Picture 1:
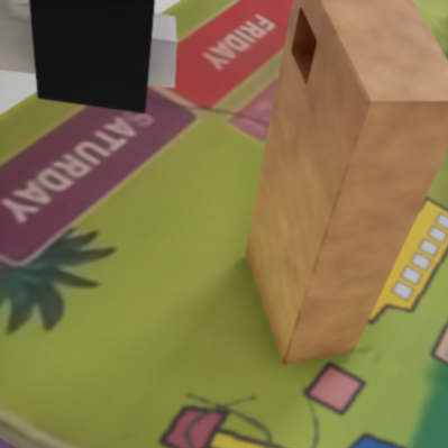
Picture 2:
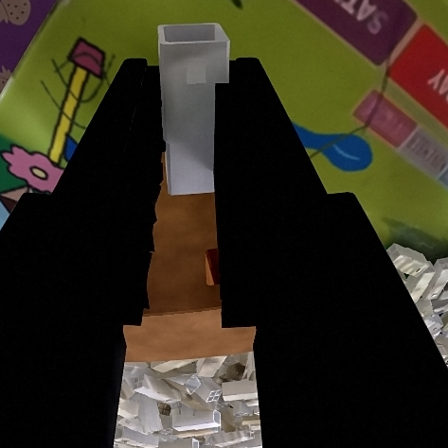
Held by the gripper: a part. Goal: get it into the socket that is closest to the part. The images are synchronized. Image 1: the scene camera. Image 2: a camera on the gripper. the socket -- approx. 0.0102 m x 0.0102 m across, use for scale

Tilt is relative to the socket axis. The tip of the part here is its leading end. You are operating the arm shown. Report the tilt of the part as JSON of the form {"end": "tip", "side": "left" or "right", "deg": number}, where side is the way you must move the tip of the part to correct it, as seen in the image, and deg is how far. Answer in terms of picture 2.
{"end": "tip", "side": "right", "deg": 11}
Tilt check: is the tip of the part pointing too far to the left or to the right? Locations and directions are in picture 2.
left
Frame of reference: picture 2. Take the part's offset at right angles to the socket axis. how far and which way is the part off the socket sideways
3.2 mm left
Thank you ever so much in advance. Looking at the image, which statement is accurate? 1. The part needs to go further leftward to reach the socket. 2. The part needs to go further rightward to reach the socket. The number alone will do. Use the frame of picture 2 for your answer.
2
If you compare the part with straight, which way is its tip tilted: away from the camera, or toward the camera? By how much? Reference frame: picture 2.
Away from the camera, 2 degrees
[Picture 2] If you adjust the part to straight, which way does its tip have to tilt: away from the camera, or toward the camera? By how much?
Toward the camera, 2 degrees
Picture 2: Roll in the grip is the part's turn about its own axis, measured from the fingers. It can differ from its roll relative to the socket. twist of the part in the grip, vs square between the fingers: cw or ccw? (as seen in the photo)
ccw
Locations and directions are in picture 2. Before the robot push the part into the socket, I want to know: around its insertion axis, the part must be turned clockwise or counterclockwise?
Clockwise
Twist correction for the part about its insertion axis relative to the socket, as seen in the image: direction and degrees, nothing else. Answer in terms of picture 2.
clockwise 6°
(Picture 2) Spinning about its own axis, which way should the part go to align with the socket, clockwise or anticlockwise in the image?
It should go clockwise.
